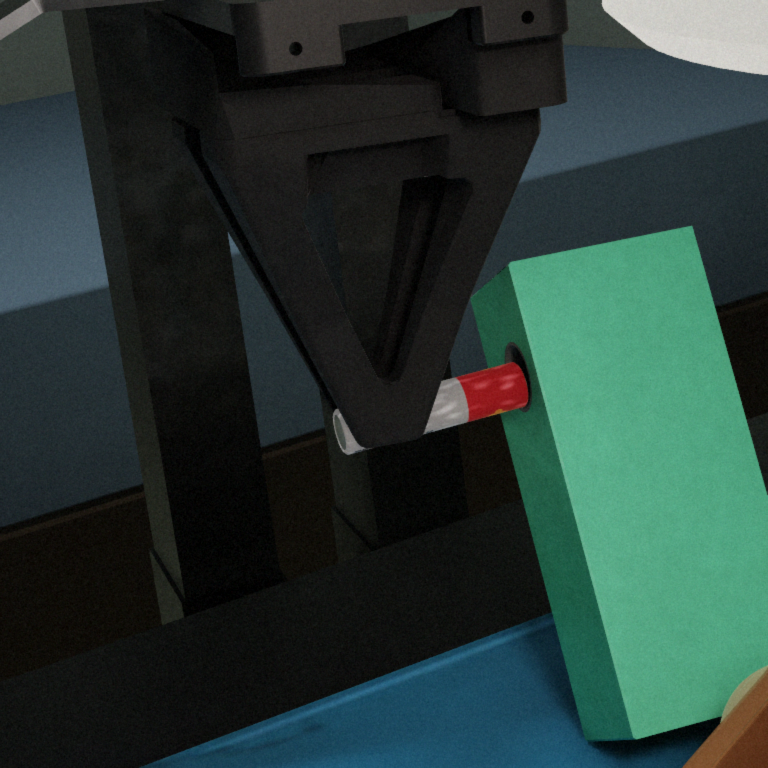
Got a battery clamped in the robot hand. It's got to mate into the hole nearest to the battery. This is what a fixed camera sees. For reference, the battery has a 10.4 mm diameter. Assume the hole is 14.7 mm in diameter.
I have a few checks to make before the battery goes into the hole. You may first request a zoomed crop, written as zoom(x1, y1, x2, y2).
zoom(390, 260, 590, 460)
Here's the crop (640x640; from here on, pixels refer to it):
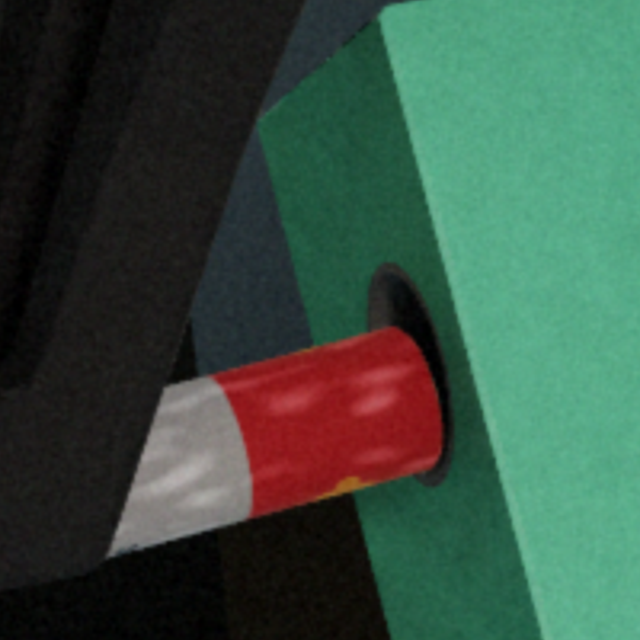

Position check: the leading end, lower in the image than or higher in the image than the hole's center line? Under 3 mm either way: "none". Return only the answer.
none

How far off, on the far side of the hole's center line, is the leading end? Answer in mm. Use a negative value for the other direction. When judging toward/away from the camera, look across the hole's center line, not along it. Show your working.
Leading end at [430, 392], hole at [409, 375]
Gap along the axis ≈ 0.5 mm
Pushed straight in, it lands at [437, 391]
Its miss has a component of 24.0 px closer to the camera
Scale that way ≈ 4.59 px/mm
Offset = 24.0 / 4.59 = 5.2 mm
=> -5.2

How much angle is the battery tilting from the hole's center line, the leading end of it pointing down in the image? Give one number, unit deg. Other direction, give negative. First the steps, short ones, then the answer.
Leading end at [430, 392]
20 mm back along its center line: [164, 464]
If it were straight, that would be at [164, 450]
The difference has a component of 13.7 px down in the image
At about 14.38 px/mm, that's 13.7 / 14.38 = 1.0 mm
Its tail end leans asin(1.0 / 20) = 3° that way, so its leading end points up in the image
=> -3
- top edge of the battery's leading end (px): [411, 322]
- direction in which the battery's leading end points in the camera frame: [0.94, -0.25, 0.23]
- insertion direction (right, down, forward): [0.94, -0.20, 0.26]
